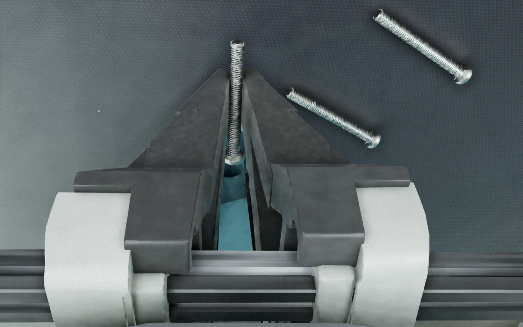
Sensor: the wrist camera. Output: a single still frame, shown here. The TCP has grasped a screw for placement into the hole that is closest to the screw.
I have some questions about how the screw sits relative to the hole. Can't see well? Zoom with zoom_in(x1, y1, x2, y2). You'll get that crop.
zoom_in(140, 100, 290, 250)
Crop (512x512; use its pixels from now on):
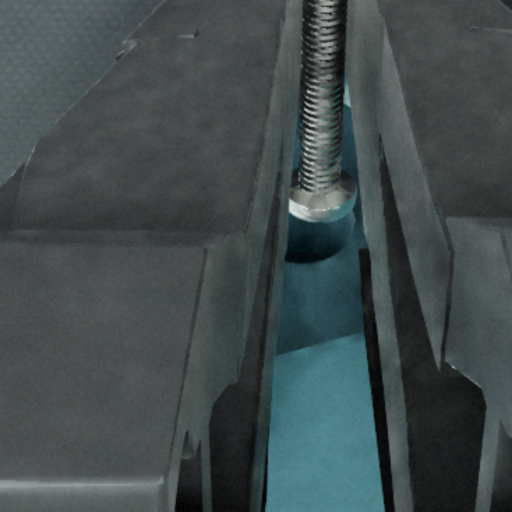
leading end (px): (318, 208)
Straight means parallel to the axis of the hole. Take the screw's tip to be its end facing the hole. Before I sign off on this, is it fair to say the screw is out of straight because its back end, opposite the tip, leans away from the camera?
Yes
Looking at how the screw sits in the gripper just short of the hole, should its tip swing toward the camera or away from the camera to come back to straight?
Its tip should swing 13° away from the camera.
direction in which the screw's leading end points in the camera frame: [-0.05, 0.78, 0.63]
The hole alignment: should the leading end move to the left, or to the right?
left
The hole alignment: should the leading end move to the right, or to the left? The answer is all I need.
left
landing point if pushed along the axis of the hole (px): (318, 223)
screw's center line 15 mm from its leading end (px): (322, 77)
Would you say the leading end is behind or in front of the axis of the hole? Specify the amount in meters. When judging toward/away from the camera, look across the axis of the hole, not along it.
in front, 0.0003 m
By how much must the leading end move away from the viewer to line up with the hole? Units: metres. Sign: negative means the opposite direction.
0.0003
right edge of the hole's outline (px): (355, 222)
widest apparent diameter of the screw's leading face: 74 px
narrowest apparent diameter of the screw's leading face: 46 px
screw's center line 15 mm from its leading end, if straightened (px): (321, 103)
